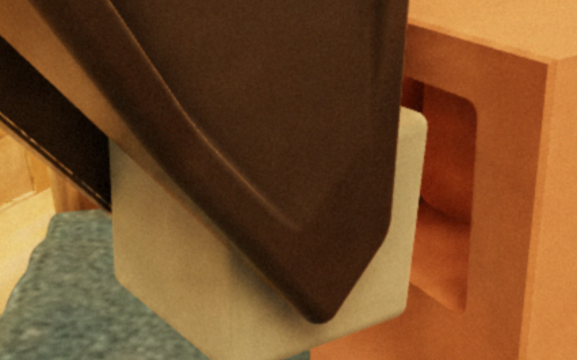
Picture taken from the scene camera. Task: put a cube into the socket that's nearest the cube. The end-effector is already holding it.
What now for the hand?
Tilt the cube's rear end 10° away from the camera, pivoting on its leading end. Then slide it straight in.
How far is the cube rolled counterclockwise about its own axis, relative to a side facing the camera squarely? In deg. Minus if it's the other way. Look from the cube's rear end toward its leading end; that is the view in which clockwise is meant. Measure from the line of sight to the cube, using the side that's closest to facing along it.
-29
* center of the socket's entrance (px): [391, 174]
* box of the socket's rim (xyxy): [326, 45, 479, 320]
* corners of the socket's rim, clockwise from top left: [326, 45], [479, 103], [465, 320], [328, 224]
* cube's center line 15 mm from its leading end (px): [234, 210]
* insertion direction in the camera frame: [0.93, -0.25, 0.25]
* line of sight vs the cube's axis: 50°
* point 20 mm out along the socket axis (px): [238, 217]
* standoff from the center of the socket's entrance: 6.8 mm
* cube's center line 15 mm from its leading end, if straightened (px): [223, 216]
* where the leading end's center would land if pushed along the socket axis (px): [392, 168]
